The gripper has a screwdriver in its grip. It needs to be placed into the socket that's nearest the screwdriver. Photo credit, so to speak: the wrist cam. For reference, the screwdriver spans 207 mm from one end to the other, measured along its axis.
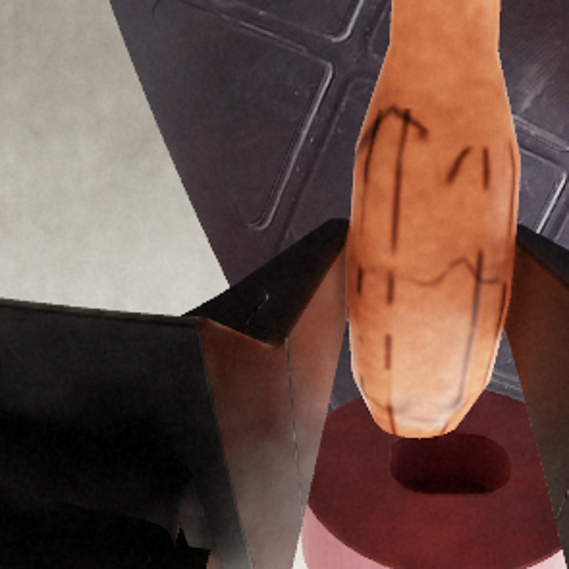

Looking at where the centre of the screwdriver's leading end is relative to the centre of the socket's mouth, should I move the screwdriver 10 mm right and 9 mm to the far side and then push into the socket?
No. Tilt the screwdriver's tail end 10 deg to the far side, pivoting on its leading end. Then make that move, and push it straight in.
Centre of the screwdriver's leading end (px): [415, 422]
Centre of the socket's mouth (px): [450, 461]
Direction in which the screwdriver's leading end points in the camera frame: [-0.01, 0.91, 0.42]
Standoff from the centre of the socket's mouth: 19 mm
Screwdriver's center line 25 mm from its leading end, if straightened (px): [425, 327]
